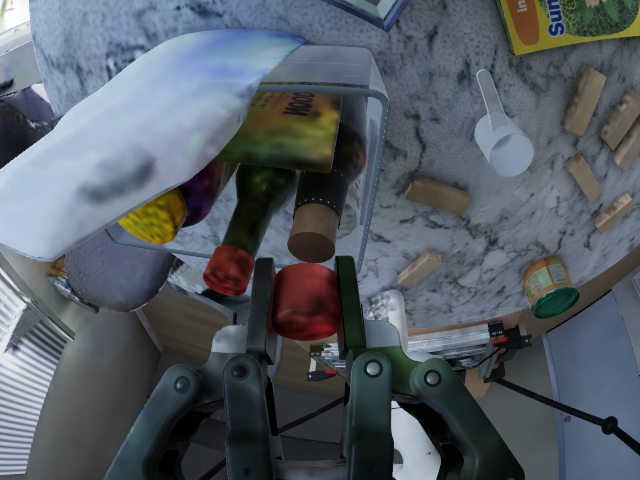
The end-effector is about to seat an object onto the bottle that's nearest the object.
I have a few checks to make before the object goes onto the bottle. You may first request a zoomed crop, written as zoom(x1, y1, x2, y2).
zoom(210, 220, 380, 390)
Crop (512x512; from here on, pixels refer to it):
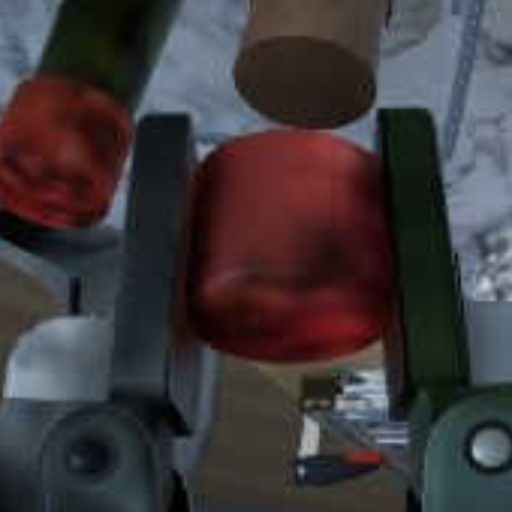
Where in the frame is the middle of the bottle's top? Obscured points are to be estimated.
(304, 86)
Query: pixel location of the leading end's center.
(289, 188)
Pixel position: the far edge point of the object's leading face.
(280, 238)
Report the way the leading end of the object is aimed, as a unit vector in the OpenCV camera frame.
[-0.04, -0.73, 0.69]
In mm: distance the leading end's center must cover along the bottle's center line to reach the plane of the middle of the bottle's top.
17.6 mm
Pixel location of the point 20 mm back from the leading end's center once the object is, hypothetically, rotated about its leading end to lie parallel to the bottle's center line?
(264, 325)
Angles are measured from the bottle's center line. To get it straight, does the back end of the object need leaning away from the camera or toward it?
Away from the camera
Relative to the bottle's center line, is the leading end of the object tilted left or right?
Left
